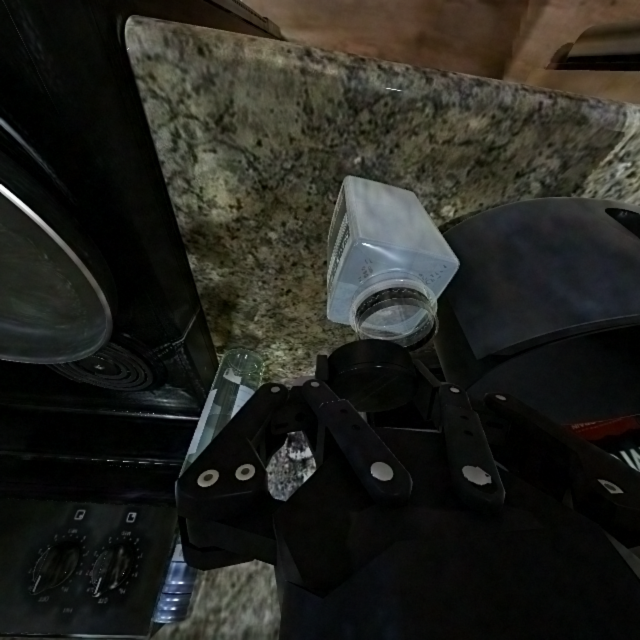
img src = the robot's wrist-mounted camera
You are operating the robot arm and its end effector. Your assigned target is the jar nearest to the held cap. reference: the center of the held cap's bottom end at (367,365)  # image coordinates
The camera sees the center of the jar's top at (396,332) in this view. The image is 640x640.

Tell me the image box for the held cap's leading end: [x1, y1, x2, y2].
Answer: [325, 338, 411, 387]
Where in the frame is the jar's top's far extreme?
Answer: (398,356)
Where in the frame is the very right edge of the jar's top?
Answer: (439,325)
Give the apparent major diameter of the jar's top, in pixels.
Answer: 84
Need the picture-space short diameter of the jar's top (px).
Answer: 52
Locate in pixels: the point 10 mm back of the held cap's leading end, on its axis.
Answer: (369,379)
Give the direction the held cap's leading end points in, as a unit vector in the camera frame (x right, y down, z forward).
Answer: [0.03, -0.71, 0.70]
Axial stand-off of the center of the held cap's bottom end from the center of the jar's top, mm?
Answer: 9 mm
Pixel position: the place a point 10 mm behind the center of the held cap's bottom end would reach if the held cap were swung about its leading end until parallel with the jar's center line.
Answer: (369,379)
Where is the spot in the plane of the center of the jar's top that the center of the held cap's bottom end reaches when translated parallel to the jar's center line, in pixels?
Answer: (366,354)
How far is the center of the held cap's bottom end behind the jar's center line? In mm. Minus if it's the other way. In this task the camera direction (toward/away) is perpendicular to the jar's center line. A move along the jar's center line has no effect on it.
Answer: 18
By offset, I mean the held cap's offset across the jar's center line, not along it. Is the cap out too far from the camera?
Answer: Yes
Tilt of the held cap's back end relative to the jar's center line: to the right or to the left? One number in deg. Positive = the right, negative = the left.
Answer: 0
